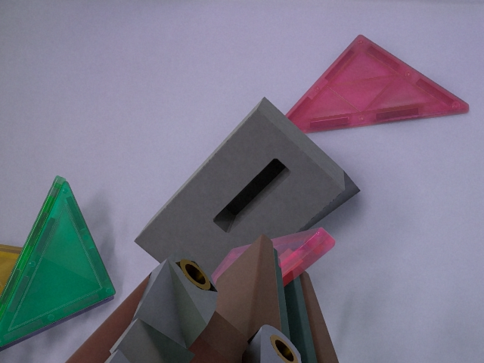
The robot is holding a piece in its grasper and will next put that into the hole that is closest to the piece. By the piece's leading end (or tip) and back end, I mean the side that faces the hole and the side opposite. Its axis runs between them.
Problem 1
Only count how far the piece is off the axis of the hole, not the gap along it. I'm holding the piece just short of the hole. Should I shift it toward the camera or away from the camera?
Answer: I should shift it toward the camera.
